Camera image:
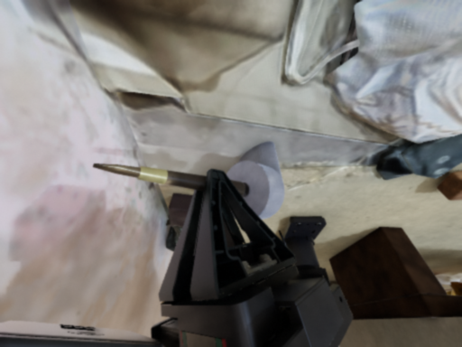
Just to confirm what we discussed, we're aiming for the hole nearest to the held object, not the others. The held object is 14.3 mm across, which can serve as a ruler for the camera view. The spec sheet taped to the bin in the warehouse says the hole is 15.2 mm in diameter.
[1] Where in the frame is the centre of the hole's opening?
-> (242, 189)

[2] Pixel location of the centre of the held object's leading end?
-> (240, 189)

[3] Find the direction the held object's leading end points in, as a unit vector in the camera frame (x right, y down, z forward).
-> [0.74, 0.17, 0.65]

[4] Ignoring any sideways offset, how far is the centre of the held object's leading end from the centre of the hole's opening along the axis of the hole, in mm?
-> 10.9 mm

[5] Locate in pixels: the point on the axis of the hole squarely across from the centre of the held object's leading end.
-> (236, 189)

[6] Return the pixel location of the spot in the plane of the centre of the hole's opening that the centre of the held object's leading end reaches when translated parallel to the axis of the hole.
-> (247, 190)

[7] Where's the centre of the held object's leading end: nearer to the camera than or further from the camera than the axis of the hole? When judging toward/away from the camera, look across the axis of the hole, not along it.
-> Nearer

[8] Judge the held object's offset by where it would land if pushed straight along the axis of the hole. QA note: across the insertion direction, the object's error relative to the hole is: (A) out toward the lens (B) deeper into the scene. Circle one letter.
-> A

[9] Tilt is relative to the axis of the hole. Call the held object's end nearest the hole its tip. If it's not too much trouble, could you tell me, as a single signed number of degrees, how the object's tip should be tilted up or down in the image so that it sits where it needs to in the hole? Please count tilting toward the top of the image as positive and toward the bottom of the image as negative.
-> +2°

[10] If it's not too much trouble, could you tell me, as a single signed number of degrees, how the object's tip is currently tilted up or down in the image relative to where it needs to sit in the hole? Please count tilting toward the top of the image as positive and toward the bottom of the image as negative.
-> -2°

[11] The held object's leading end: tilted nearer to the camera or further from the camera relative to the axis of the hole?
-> Nearer

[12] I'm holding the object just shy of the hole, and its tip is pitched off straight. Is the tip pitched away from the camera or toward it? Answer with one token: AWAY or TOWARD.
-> TOWARD
